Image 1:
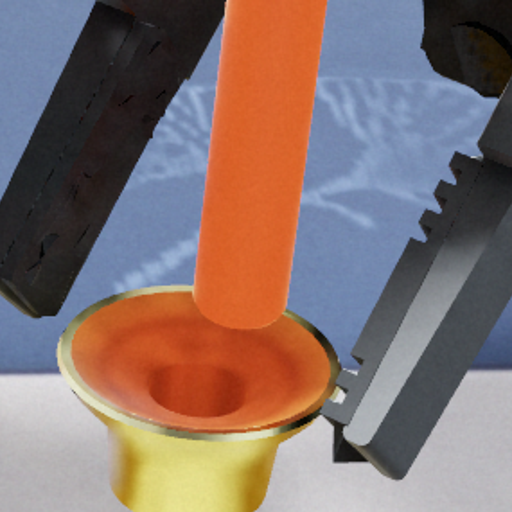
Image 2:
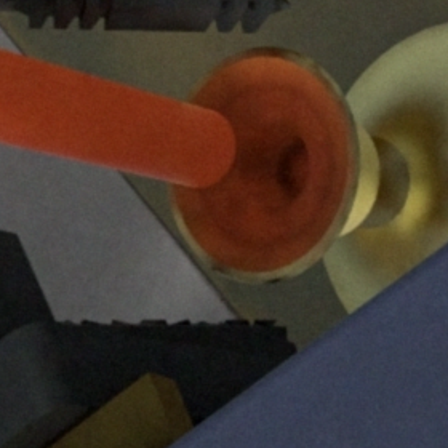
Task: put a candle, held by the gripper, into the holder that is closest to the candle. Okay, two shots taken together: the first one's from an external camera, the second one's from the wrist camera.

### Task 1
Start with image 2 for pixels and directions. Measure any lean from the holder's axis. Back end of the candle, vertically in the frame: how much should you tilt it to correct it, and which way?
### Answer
2.7°, down
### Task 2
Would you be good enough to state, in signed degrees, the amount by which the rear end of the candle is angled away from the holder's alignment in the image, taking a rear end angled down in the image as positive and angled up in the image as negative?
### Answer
-2.7°
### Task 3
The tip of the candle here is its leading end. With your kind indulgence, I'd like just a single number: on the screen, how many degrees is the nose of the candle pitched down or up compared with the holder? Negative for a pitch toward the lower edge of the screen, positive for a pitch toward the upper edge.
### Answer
-2.7°
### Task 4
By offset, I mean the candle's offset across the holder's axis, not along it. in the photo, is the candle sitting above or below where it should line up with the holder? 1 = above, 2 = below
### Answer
1
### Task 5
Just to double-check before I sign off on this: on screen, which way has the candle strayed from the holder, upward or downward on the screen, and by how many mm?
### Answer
Upward, 0.7 mm
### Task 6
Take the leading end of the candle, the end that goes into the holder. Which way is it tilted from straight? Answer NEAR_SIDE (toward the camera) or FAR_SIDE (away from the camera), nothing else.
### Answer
FAR_SIDE
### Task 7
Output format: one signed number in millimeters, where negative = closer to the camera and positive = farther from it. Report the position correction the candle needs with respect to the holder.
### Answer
-4.8
